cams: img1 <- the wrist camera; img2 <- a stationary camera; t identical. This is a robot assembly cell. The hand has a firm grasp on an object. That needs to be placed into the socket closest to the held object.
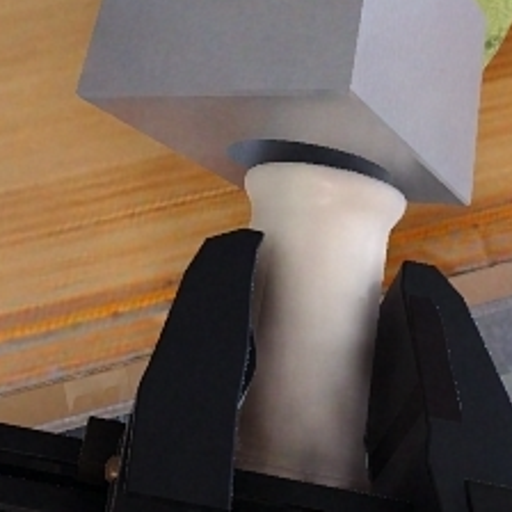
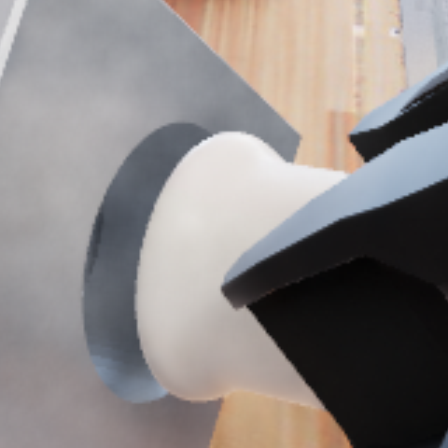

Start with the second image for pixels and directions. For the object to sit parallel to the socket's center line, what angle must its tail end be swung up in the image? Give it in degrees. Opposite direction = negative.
0

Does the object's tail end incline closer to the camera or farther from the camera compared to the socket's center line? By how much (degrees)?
0°

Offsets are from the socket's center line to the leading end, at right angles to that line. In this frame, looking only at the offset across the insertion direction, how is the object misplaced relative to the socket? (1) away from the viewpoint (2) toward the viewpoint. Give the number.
1
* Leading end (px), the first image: (325, 184)
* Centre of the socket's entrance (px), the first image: (307, 166)
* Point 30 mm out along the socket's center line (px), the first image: (280, 332)
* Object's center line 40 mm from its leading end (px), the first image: (290, 411)
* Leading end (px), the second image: (206, 264)
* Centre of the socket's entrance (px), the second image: (167, 263)
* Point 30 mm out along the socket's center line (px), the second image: (421, 316)
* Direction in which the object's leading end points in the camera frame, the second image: [-0.87, -0.18, 0.45]
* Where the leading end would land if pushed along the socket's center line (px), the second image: (191, 261)
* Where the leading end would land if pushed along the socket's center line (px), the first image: (326, 174)
